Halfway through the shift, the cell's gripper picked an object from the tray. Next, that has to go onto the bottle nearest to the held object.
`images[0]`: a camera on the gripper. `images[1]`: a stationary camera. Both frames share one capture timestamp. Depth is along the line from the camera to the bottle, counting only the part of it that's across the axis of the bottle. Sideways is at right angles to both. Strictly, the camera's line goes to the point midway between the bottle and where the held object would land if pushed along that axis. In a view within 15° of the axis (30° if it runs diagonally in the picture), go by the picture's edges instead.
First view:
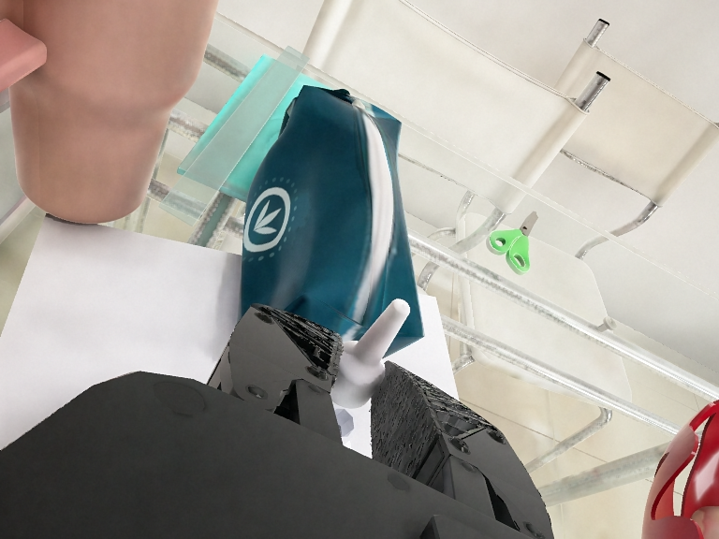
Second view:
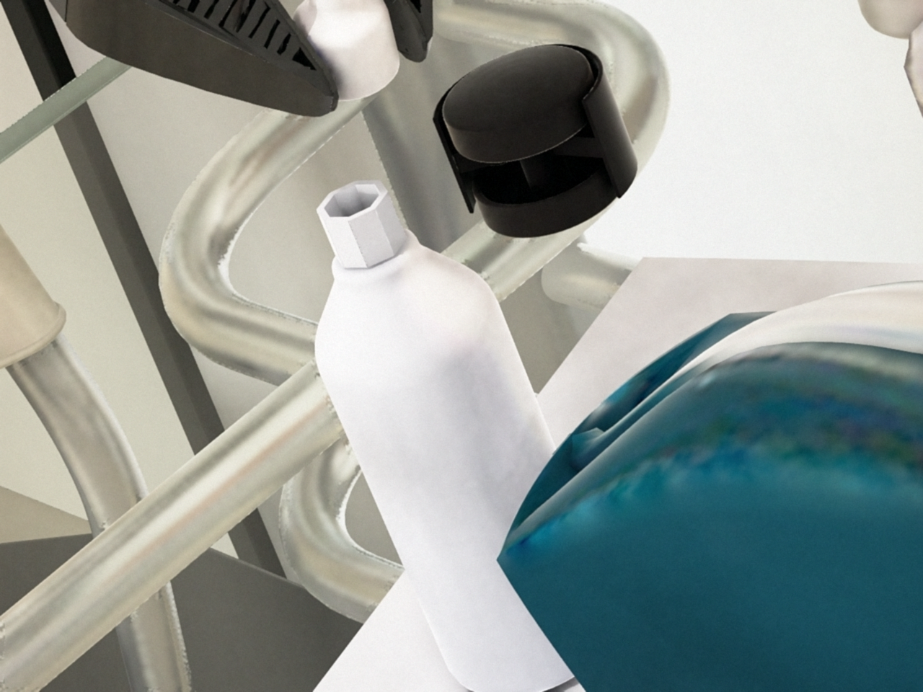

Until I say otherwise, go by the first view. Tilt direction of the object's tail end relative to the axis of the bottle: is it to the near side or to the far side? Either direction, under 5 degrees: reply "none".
far side
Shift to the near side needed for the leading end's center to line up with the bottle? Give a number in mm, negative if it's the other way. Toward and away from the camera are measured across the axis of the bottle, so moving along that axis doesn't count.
-4.5
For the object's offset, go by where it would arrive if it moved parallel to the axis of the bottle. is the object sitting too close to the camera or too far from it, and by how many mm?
too close to the camera, 4.5 mm
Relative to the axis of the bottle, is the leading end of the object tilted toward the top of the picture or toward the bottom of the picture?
down
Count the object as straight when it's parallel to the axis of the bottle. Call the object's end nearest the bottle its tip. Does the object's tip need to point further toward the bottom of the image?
No
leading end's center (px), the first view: (343, 386)
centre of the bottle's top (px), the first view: (340, 422)
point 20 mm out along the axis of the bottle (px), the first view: (364, 403)
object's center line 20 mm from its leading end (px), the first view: (369, 350)
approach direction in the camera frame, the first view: [-0.44, 0.56, 0.70]
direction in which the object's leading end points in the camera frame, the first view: [-0.44, 0.71, 0.54]
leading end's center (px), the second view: (351, 73)
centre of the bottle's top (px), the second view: (351, 200)
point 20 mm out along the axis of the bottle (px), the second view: (316, 116)
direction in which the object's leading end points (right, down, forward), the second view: [0.15, 0.75, 0.64]
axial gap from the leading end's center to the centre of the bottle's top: 23.6 mm
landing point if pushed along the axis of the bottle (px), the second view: (391, 173)
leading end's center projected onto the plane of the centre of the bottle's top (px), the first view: (317, 410)
